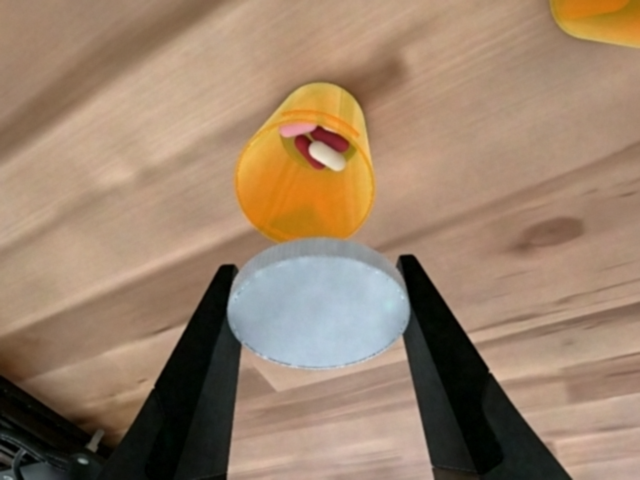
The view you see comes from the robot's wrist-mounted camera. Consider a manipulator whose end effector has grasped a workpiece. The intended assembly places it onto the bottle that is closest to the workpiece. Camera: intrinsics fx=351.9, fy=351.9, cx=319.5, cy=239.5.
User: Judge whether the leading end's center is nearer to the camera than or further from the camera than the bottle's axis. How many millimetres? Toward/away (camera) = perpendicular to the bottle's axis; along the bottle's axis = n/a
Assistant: 19 mm further

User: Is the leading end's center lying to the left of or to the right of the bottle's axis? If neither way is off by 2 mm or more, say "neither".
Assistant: right

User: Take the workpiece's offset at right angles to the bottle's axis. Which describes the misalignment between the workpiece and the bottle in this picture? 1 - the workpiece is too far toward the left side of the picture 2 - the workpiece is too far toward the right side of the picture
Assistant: 2

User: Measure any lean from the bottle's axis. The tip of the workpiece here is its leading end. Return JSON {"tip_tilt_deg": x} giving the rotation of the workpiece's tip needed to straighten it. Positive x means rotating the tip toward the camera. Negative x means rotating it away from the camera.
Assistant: {"tip_tilt_deg": -6.2}

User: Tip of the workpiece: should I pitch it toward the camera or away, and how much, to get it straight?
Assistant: Away, 6.2°

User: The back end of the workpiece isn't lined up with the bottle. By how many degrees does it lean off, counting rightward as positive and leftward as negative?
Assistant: +6.6°
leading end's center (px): x=318, y=302
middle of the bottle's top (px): x=303, y=191
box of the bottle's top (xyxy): [234, 119, 375, 249]
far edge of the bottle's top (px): x=295, y=249
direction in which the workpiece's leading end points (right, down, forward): [-0.02, -0.65, 0.76]
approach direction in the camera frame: [0.08, -0.54, 0.83]
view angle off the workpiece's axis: 50.4°
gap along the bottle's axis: 24 mm
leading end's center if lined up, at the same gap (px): x=291, y=236
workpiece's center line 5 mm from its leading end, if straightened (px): x=317, y=316
